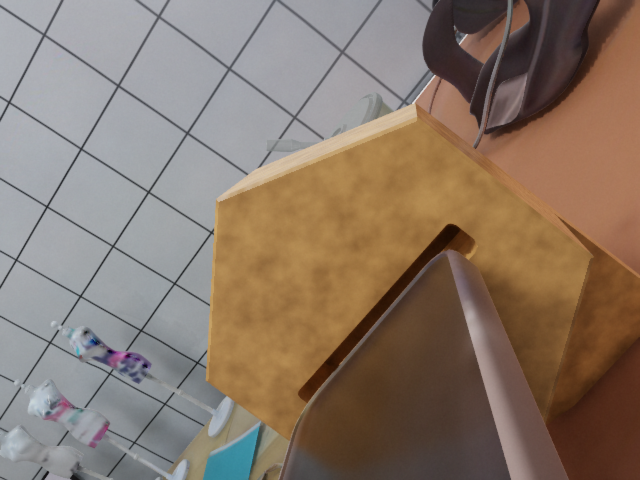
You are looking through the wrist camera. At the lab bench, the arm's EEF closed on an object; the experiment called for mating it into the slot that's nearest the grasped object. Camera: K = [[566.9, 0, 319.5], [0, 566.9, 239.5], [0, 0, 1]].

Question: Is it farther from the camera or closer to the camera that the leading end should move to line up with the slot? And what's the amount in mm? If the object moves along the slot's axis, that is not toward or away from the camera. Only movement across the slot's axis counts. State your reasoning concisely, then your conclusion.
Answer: Leading end at [381, 340], slot at [382, 325]
Gap along the axis ≈ 3.1 mm
Pushed straight in, it lands at [381, 335]
Its miss has a component of 10.5 px farther from the camera
Scale that way ≈ 2.76 px/mm
Offset = 10.5 / 2.76 = 3.8 mm
Answer: closer, 3.8 mm
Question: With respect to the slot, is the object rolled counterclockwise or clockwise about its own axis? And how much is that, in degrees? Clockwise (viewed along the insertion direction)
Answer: counterclockwise, 1 degree
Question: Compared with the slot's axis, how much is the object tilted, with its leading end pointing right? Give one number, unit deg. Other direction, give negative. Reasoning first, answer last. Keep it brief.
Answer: Leading end at [381, 340]
50 mm back along its center line: [375, 433]
If it were straight, that would be at [371, 439]
The difference has a component of 3.0 px right
At about 4.24 px/mm, that's 3.0 / 4.24 = 0.7 mm
Its rear end leans asin(0.7 / 50) = 1° that way, so its leading end points left
Answer: -1
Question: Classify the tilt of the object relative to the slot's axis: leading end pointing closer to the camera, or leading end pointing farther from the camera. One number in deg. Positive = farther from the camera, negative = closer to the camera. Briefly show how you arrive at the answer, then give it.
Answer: Leading end at [381, 340]
50 mm back along its center line: [375, 433]
If it were straight, that would be at [371, 439]
The difference has a component of 6.2 px closer to the camera
At about 3.53 px/mm, that's 6.2 / 3.53 = 1.8 mm
Its rear end leans asin(1.8 / 50) = 2° that way, so its leading end points farther from the camera
Answer: 2
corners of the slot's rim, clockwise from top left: [450, 220], [482, 245], [323, 414], [295, 394]
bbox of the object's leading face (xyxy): [308, 254, 461, 417]
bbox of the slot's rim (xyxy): [295, 220, 482, 414]
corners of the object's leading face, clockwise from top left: [433, 254], [461, 275], [334, 417], [308, 398]
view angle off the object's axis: 26 degrees
